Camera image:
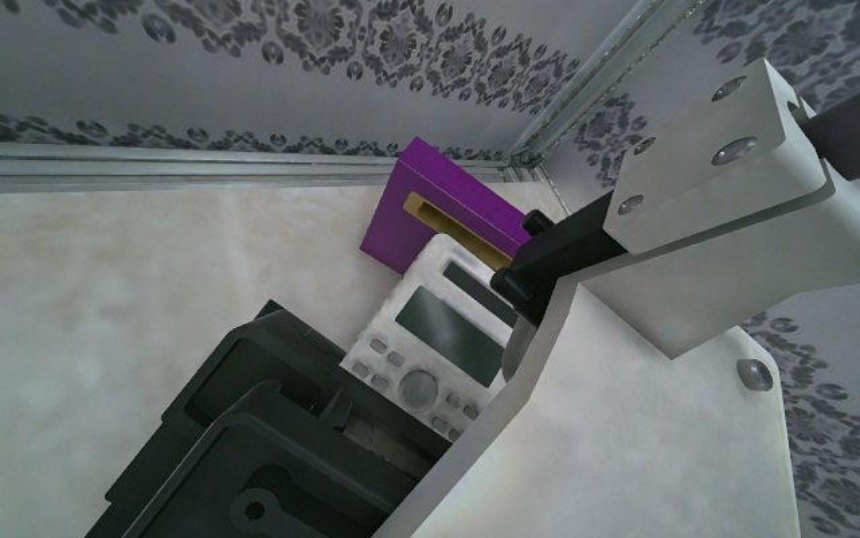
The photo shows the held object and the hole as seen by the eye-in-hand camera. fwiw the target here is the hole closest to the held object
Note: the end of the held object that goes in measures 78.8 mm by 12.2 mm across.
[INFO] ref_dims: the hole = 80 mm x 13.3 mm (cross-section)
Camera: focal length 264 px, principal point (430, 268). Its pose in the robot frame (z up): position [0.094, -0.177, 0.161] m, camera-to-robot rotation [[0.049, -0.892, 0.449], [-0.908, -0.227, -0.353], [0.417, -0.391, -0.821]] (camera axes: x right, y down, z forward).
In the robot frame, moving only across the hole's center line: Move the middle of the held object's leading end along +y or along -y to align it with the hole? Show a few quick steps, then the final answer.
Move right ≈ -12.0 mm, along [-0.32, -0.85, 0.42]
Move farther from the camera ≈ -7.7 mm, along [-0.15, -0.39, -0.91]
y: -12.0 × -0.85 + -7.7 × -0.39 = 13.2 mm
Answer: +y

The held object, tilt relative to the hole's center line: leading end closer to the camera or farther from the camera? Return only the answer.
closer

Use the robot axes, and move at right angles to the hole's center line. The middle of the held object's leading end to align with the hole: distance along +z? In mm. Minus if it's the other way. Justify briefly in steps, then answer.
Move right ≈ -12.0 mm, along [-0.32, -0.85, 0.42]
Move farther from the camera ≈ -7.7 mm, along [-0.15, -0.39, -0.91]
z: -12.0 × 0.42 + -7.7 × -0.91 = 2.0 mm
Answer: +2.0

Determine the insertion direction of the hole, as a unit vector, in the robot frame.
[0.94, -0.35, 0.00]

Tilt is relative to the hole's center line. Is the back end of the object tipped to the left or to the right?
left

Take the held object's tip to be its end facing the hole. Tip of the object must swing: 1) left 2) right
1

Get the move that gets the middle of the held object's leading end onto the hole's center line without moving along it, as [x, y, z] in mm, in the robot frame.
[5.0, 13.2, 2.1]

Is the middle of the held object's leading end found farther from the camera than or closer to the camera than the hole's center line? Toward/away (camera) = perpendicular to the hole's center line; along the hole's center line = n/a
farther

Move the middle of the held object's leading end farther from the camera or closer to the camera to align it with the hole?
closer

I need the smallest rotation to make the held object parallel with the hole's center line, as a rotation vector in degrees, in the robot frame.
[8, 21, 6]

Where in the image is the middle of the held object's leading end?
(492, 273)

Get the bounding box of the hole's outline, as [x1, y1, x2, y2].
[414, 200, 541, 288]

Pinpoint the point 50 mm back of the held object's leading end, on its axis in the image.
(441, 348)

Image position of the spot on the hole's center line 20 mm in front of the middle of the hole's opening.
(468, 274)

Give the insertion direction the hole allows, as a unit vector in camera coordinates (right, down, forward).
[0.37, -0.75, 0.55]

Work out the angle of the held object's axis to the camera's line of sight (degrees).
71 deg

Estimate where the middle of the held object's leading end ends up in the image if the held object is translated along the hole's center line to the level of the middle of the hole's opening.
(495, 262)

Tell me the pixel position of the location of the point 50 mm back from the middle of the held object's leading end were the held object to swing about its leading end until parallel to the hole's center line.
(466, 356)
